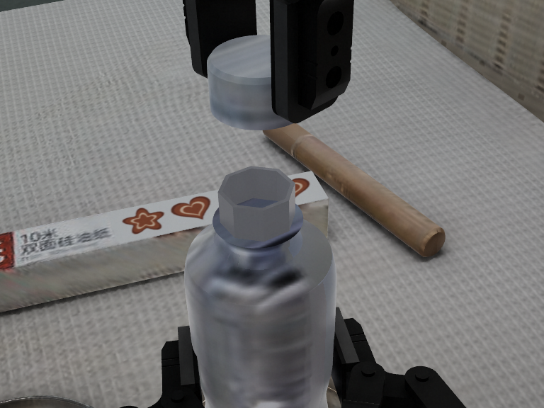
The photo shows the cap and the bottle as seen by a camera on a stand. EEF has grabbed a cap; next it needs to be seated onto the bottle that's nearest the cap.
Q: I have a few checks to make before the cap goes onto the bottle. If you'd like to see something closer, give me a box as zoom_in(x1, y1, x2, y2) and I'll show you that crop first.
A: zoom_in(120, 0, 380, 260)
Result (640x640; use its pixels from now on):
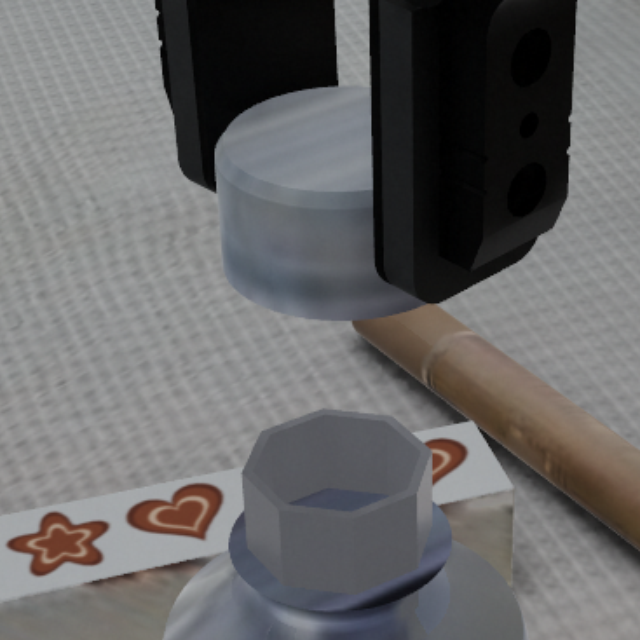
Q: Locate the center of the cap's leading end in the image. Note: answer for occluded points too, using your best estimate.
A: (346, 256)
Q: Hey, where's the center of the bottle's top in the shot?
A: (337, 461)
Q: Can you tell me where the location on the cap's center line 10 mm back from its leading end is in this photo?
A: (344, 185)
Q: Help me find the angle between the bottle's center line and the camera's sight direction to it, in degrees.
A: 54
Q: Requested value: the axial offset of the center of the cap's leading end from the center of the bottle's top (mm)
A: 31.3
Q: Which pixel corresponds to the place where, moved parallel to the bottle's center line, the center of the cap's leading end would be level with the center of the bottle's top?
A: (353, 457)
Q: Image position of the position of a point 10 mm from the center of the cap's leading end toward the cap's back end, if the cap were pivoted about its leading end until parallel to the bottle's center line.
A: (344, 186)
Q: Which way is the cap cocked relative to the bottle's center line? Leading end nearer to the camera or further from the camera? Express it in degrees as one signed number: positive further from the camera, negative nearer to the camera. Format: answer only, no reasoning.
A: -1
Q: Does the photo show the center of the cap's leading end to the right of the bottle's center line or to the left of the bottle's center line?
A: right
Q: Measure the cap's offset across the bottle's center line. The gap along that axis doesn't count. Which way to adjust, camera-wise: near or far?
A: Near.
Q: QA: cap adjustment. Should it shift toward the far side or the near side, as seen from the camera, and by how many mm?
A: Near side, 0.7 mm
